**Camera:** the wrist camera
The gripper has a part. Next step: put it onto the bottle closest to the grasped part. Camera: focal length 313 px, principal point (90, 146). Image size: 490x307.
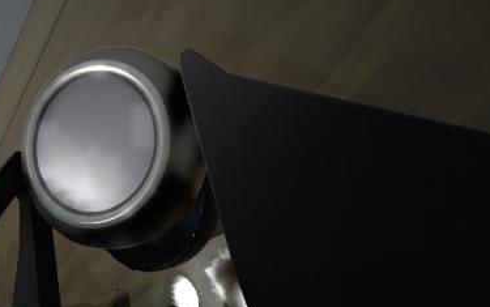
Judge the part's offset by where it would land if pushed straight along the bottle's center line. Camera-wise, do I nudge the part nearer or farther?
farther
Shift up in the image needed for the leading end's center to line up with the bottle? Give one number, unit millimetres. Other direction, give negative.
-15
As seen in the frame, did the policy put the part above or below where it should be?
Above
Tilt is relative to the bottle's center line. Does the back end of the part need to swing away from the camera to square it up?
Yes
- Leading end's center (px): (108, 146)
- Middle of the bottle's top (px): (134, 192)
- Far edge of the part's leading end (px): (34, 143)
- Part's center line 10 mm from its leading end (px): (92, 143)
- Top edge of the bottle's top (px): (140, 116)
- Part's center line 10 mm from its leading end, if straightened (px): (85, 143)
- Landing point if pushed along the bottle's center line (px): (151, 153)
